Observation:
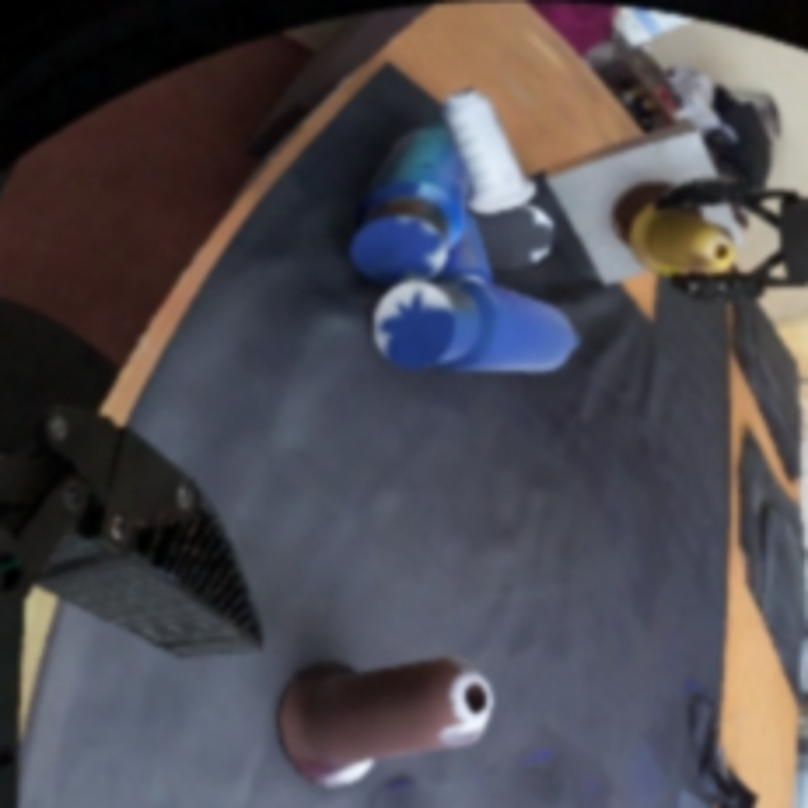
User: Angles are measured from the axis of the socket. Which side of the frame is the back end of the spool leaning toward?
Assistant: Right
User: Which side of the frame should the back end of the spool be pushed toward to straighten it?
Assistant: Left
